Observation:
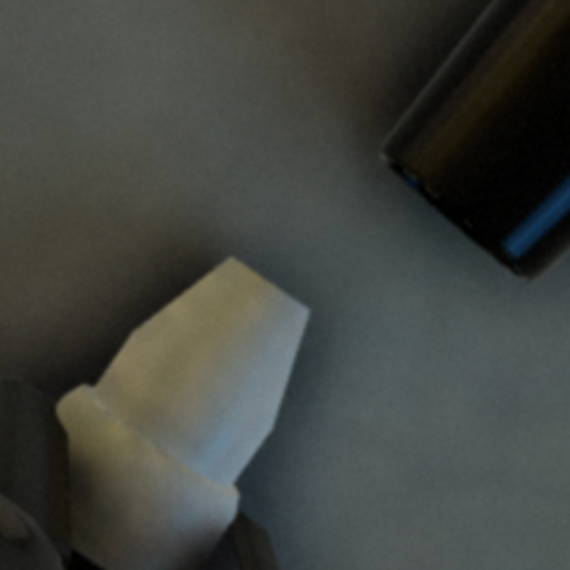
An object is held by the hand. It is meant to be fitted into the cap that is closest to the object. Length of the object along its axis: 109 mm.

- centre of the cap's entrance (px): (453, 217)
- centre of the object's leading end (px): (270, 283)
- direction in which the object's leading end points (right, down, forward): [0.56, -0.82, -0.14]

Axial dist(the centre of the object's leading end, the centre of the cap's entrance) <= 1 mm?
no
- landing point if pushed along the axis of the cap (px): (382, 158)

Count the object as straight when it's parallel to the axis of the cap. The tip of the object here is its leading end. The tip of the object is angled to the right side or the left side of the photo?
It is angled to the left side.

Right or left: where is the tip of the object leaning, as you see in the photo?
left

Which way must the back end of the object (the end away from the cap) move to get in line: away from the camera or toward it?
Away from the camera

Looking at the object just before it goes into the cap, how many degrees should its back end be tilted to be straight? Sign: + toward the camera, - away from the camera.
-2.7°

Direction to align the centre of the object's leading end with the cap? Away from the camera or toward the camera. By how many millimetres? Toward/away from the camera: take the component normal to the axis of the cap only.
Can't tell exactly from this view: somewhere between 5.0 mm toward and 9.0 mm away. A closer look or another angle would help.
